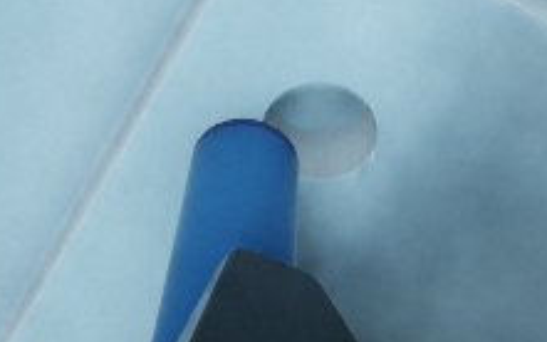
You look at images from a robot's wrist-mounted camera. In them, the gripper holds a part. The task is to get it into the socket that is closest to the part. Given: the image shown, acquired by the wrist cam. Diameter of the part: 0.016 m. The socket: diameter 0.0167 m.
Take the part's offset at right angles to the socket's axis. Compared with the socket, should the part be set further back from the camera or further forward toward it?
Further forward
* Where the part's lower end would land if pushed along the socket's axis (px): [245, 157]
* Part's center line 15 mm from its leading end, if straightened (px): [238, 226]
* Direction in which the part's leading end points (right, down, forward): [0.11, -0.47, 0.87]
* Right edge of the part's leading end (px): [298, 165]
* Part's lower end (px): [245, 161]
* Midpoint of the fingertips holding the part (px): [225, 310]
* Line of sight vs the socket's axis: 33 degrees
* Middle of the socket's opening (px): [318, 133]
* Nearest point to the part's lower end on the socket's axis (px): [318, 138]
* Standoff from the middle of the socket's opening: 1.2 mm
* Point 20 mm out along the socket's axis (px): [320, 220]
